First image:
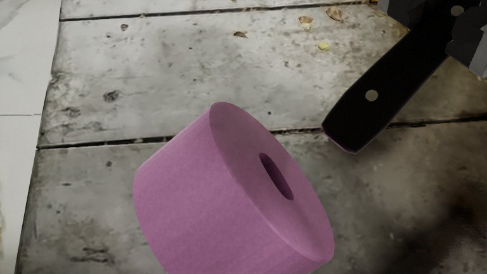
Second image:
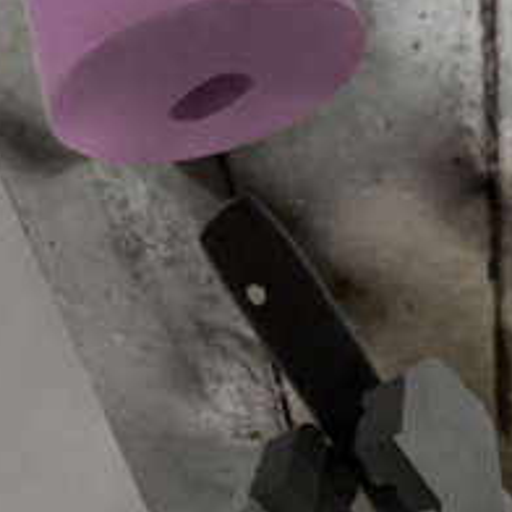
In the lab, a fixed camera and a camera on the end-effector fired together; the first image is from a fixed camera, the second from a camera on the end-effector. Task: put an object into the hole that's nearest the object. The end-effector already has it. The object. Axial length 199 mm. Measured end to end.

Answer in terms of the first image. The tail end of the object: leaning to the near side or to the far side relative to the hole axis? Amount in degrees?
15.5° to the far side
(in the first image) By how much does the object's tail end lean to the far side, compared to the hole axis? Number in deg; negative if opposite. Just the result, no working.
15.5
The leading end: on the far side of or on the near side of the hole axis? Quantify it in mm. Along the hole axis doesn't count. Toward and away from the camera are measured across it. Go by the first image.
3.3 mm to the near side
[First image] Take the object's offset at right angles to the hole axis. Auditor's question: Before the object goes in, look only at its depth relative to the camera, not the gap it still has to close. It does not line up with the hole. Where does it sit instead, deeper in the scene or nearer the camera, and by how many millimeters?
Nearer the camera, 3.3 mm
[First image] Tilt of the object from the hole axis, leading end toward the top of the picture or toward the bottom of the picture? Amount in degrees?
8.0° down
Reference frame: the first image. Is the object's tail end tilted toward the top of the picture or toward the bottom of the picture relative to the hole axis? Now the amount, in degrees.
8.0° up
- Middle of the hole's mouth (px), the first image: (276, 175)
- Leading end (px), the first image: (333, 141)
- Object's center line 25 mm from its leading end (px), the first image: (385, 90)
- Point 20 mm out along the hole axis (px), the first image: (319, 144)
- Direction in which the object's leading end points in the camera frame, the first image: [-0.71, 0.70, 0.03]
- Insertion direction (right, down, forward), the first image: [-0.75, 0.59, 0.31]
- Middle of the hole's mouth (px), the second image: (209, 98)
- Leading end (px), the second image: (221, 209)
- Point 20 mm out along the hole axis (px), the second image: (232, 182)
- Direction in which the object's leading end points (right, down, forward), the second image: [-0.53, -0.83, 0.19]
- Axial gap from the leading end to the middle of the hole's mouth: 25.1 mm
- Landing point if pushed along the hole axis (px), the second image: (193, 103)
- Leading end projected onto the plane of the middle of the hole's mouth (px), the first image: (277, 182)
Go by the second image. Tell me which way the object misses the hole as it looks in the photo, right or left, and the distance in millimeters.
Left, 3.9 millimeters
